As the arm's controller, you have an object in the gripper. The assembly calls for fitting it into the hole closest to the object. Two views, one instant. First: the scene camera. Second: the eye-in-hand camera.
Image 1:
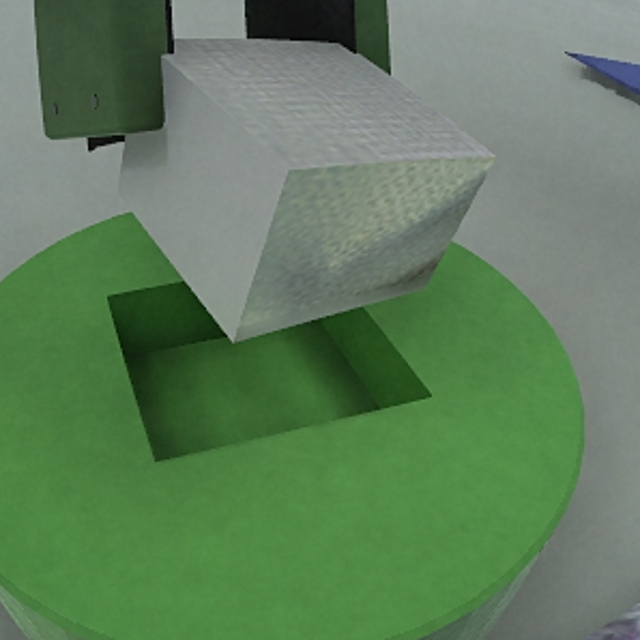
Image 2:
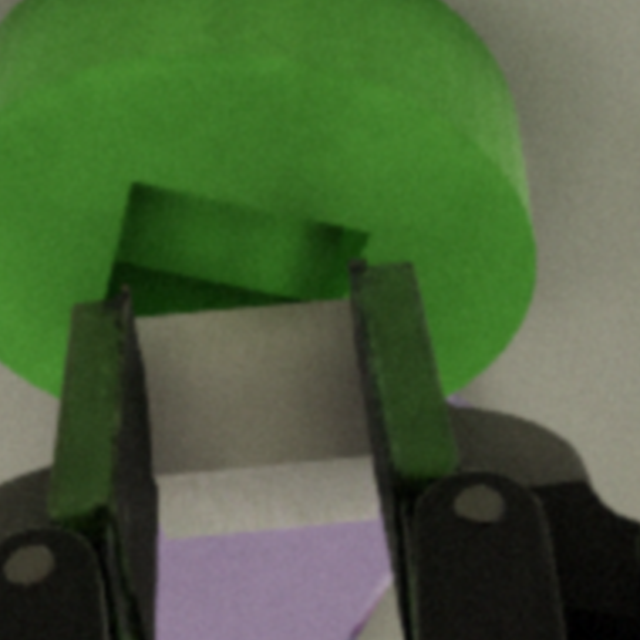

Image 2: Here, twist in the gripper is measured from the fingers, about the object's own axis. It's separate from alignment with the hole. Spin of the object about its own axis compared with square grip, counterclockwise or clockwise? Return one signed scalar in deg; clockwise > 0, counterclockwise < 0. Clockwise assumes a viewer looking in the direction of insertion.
+3
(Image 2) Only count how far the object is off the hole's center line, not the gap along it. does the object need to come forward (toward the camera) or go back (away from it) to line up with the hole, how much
back, 2.4 mm
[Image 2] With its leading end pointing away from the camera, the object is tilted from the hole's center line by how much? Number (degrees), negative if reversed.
-13
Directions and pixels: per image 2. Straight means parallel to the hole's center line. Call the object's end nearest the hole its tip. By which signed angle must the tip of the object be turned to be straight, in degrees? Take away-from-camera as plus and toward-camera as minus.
+13°
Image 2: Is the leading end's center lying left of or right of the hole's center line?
Right
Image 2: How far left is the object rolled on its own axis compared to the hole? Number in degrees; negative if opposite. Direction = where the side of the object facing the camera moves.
+16
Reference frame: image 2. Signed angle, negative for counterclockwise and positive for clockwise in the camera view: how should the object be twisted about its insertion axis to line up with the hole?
16°
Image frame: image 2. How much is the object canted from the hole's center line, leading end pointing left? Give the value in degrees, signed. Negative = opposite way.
+9
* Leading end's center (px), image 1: (272, 238)
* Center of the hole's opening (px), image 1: (254, 340)
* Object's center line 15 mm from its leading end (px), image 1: (308, 135)
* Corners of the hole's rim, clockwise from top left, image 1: (107, 295), (331, 256), (431, 397), (144, 464)
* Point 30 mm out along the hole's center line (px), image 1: (255, 122)
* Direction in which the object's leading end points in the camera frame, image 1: [-0.30, 0.61, 0.74]
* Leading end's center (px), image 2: (250, 348)
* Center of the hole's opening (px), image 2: (228, 280)
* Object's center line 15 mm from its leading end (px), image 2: (261, 458)
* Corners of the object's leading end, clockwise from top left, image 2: (133, 318), (362, 296), (353, 375), (150, 395)
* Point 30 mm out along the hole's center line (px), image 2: (212, 467)
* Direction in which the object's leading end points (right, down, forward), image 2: [-0.09, -0.79, 0.60]
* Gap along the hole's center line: 13.3 mm
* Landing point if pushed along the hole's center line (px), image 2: (255, 271)
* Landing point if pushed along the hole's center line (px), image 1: (270, 322)
